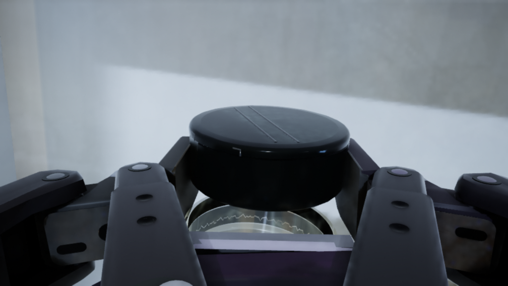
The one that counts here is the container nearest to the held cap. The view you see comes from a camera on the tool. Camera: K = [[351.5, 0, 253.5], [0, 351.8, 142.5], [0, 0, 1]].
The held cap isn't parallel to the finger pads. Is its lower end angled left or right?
left
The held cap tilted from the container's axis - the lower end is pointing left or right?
right
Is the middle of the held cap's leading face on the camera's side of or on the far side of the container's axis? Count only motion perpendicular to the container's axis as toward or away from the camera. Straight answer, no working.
far side
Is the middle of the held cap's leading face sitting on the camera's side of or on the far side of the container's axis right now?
far side
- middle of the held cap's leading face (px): (266, 173)
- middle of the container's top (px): (261, 224)
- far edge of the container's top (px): (265, 190)
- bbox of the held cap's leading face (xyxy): [189, 148, 343, 212]
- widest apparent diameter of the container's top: 156 px
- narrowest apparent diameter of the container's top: 86 px
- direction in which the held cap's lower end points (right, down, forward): [-0.04, 0.95, 0.32]
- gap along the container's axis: 8.9 mm
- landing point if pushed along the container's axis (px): (263, 195)
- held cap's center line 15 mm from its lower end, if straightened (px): (271, 134)
